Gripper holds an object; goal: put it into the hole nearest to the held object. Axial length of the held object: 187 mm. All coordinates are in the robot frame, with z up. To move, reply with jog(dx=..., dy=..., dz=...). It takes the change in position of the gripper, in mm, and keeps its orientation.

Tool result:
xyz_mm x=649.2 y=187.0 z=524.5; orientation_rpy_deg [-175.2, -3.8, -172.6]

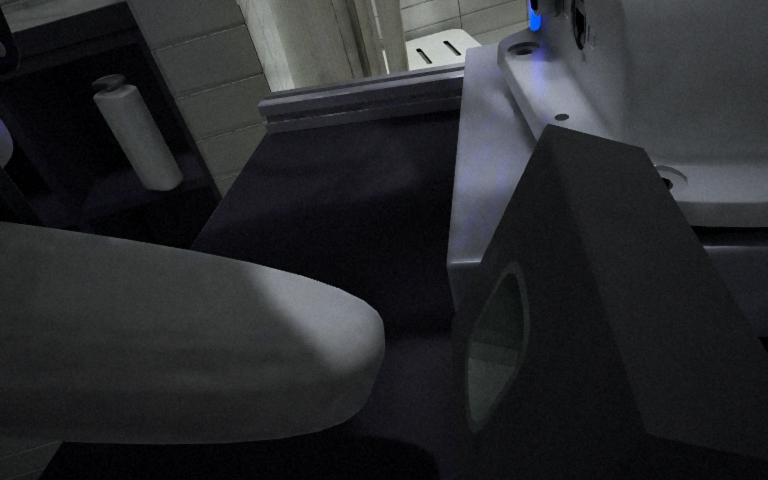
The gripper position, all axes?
x=649.2 y=187.0 z=524.5
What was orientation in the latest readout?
[-175.2, -3.8, -172.6]
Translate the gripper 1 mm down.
jog(dx=0.0, dy=0.0, dz=-1.0)
